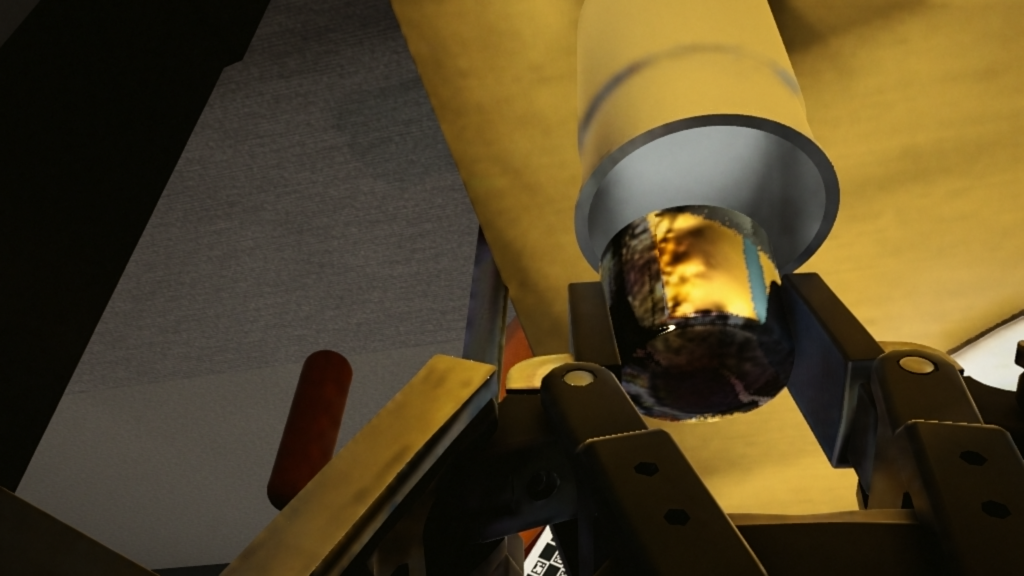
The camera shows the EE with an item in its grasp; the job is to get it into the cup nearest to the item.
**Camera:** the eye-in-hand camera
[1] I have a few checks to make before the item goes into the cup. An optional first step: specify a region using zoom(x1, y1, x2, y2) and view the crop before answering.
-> zoom(430, 0, 880, 450)
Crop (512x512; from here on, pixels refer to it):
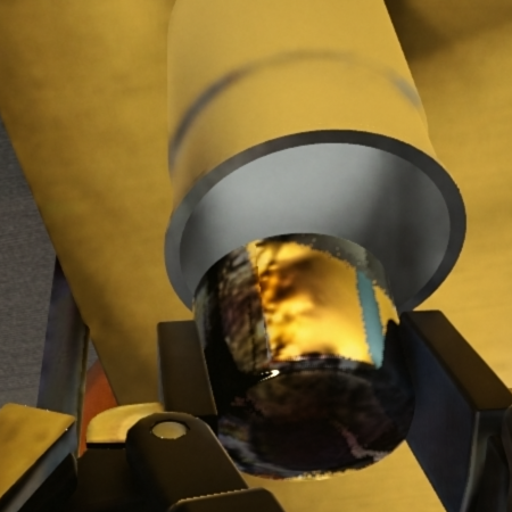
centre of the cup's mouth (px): (311, 247)
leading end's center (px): (289, 299)
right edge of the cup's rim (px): (449, 223)
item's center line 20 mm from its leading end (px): (300, 381)
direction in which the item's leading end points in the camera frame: [0.04, -0.76, 0.65]
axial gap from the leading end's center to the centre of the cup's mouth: 9.4 mm
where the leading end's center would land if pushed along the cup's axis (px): (284, 265)
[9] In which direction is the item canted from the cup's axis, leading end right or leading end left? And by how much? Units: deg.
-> 1° right
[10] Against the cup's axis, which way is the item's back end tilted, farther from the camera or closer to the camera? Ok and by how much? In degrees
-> 1° farther
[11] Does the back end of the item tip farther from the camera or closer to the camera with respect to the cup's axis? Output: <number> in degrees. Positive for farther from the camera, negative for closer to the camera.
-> 1
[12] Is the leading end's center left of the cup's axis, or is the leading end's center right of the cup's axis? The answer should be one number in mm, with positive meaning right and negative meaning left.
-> -5.6
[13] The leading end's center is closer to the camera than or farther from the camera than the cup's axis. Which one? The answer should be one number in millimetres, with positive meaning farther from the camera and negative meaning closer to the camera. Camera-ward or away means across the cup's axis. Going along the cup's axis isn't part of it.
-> 3.7
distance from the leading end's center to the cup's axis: 6.8 mm
